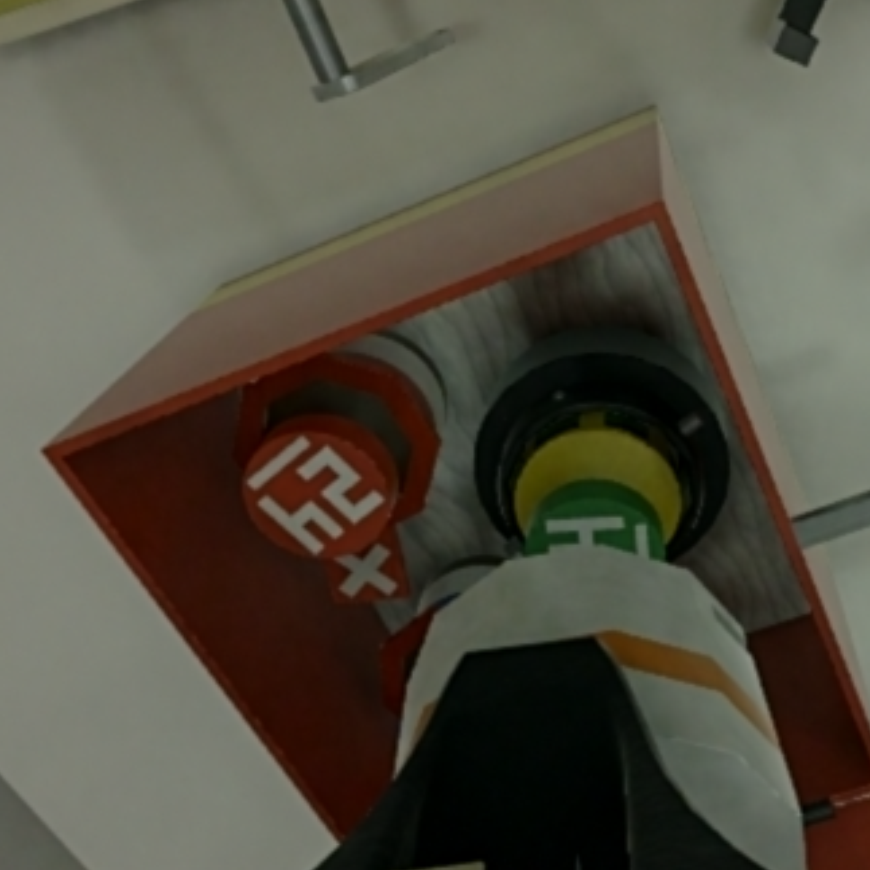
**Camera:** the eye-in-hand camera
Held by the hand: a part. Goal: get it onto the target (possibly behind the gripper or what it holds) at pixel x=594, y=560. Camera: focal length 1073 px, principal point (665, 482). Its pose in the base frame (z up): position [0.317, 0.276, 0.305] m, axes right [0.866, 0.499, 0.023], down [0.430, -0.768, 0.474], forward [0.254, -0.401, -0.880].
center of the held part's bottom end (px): (583, 691)
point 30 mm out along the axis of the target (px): (589, 638)
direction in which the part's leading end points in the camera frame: [-0.12, -0.46, 0.88]
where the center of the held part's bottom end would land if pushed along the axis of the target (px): (593, 545)
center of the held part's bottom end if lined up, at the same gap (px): (584, 708)

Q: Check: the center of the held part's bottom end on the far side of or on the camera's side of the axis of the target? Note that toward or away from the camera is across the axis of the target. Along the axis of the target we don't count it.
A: camera's side

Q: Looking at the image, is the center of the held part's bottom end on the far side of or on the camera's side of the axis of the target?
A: camera's side

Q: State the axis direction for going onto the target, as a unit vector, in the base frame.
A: [0.00, 0.00, -1.00]

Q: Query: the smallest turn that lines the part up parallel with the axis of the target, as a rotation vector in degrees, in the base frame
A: [4, -4, 0]

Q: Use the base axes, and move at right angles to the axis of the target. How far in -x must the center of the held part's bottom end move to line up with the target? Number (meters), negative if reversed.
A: -0.002

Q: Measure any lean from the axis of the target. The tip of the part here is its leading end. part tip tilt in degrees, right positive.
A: -6

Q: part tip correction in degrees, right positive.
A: 6

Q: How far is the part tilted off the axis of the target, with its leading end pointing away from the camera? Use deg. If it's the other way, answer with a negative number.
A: +1
